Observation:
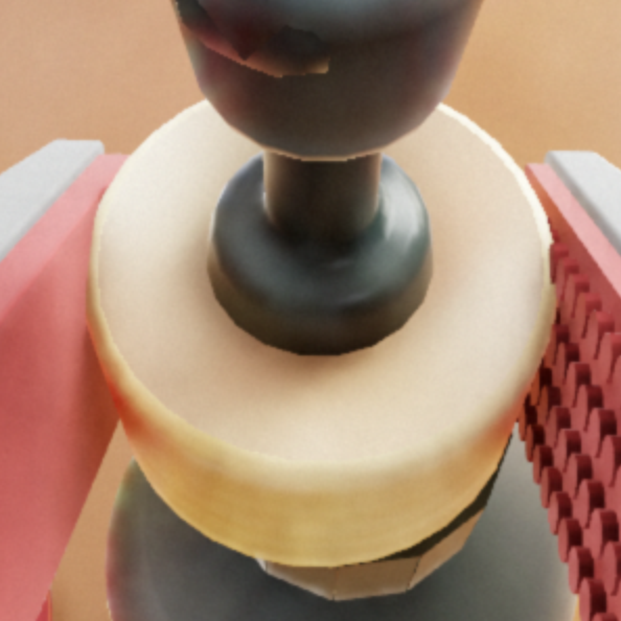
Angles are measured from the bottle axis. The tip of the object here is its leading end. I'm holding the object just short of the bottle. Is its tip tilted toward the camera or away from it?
Toward the camera.
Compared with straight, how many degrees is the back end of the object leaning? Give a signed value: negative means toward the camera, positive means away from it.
+5.0°
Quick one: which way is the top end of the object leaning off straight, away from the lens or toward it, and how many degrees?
Away from the lens, 5.0°
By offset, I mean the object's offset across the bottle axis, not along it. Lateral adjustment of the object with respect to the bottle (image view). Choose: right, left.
Right
